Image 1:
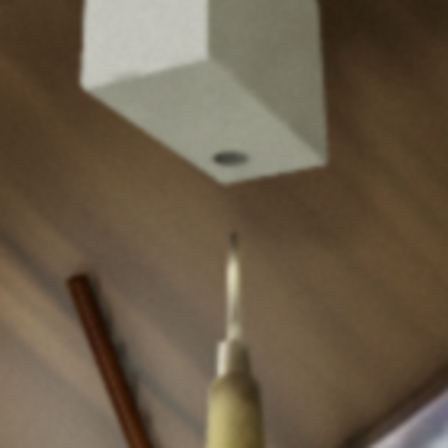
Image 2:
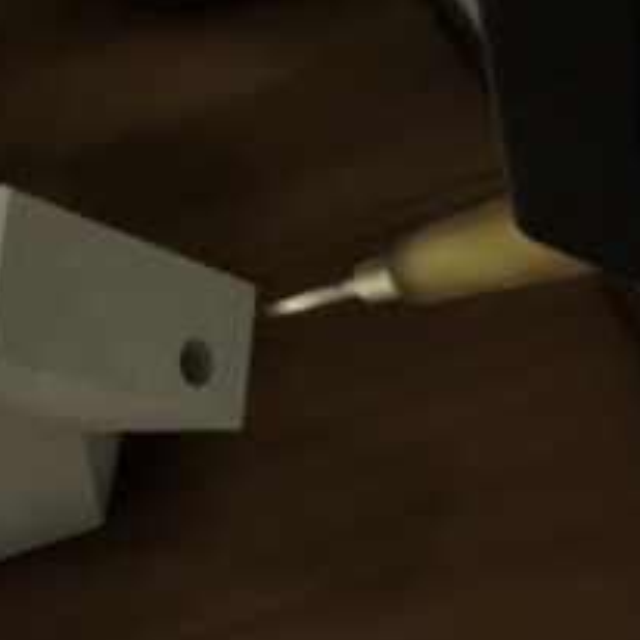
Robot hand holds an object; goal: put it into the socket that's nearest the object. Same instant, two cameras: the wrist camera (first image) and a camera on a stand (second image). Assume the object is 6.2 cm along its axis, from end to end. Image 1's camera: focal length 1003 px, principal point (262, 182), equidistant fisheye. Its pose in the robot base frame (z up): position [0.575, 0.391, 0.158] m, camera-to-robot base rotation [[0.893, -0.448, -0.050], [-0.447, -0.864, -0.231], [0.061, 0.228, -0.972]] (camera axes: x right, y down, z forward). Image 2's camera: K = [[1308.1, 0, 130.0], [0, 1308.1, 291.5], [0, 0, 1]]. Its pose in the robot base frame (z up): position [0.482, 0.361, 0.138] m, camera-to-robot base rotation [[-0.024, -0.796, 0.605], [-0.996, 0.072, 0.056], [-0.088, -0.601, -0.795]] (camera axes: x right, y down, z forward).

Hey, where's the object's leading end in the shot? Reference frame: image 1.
(233, 231)

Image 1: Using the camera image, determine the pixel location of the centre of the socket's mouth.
(231, 158)

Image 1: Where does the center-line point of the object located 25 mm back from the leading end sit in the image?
(236, 407)

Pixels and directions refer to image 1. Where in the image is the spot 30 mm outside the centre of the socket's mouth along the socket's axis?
(236, 362)

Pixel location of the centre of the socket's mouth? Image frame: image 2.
(196, 363)

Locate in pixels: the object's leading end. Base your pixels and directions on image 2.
(254, 316)

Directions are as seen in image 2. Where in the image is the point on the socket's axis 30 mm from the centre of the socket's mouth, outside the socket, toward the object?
(423, 348)

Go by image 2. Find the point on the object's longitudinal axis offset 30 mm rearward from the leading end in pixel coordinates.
(481, 250)

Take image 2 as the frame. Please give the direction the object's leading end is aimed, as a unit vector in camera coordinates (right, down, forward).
[-0.57, 0.20, 0.79]

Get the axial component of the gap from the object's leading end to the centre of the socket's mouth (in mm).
13.2 mm

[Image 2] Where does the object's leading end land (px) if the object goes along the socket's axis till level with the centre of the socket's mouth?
(162, 324)

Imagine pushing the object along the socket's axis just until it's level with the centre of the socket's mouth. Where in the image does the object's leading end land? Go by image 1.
(231, 140)

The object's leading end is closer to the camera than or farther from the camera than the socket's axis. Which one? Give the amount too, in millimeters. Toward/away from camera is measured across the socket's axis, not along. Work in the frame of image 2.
closer, 5.1 mm

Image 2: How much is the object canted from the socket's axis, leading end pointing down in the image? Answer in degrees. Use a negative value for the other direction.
7.0

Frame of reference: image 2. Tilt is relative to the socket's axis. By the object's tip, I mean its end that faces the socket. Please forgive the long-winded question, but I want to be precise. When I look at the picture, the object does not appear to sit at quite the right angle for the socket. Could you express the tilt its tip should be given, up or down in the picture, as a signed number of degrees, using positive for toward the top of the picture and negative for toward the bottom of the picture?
+7.0°

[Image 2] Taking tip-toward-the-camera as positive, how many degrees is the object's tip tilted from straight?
-8.7 degrees

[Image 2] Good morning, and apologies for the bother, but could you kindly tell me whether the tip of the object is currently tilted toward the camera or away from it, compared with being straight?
Away
